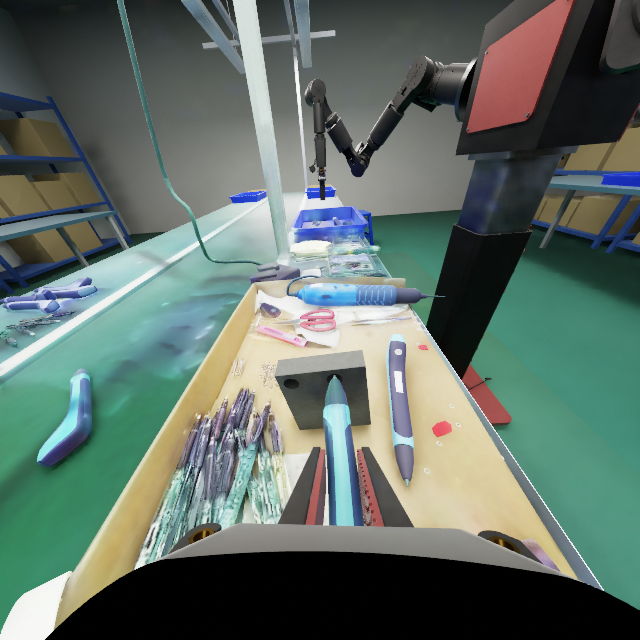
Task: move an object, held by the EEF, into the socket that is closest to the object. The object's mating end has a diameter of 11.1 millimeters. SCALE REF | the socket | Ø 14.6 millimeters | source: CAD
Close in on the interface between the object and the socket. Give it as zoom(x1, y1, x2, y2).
zoom(280, 330, 380, 430)
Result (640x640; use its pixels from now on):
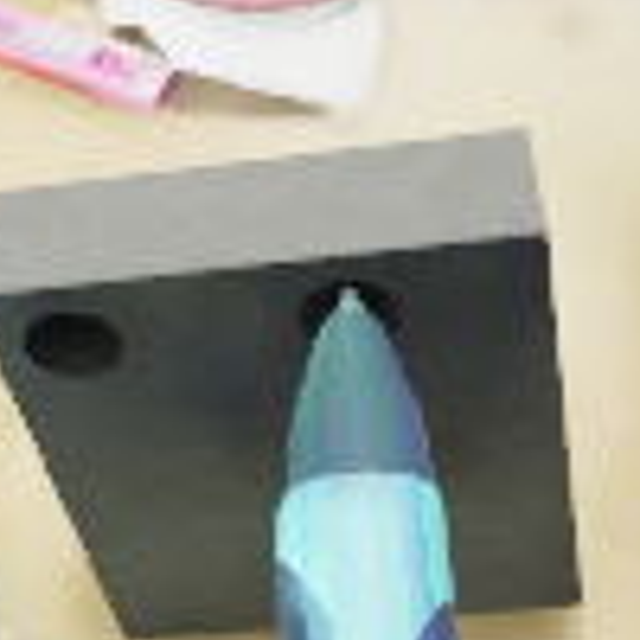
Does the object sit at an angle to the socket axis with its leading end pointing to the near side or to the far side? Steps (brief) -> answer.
If it were straight, the object would be seen about 50° from end-on
It's seen about 54° from end-on
Its tail end leans 54 - 50 = 4° to the far side, so its leading end points to the near side
Final answer: near side
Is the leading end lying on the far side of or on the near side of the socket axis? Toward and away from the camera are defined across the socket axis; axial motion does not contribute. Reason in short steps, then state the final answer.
Leading end at (349, 290), socket at (349, 316)
Gap along the axis ≈ 3.8 mm
Pushed straight in, it lands at (348, 269)
Its miss has a component of 47.4 px to the near side
Scale that way ≈ 4.79 px/mm
Offset = 47.4 / 4.79 = 9.9 mm
Final answer: near side
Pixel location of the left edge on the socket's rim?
(297, 317)
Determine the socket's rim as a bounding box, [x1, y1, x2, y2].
[297, 281, 402, 349]
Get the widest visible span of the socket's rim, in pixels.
105
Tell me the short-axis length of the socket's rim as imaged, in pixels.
68
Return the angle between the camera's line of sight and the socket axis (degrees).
51
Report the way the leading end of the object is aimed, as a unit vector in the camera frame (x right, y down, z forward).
[0.02, -0.64, 0.77]
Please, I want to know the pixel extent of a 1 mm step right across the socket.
7.1
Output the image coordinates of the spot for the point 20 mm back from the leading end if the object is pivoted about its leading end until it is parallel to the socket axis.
(354, 419)
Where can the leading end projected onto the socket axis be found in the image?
(350, 338)
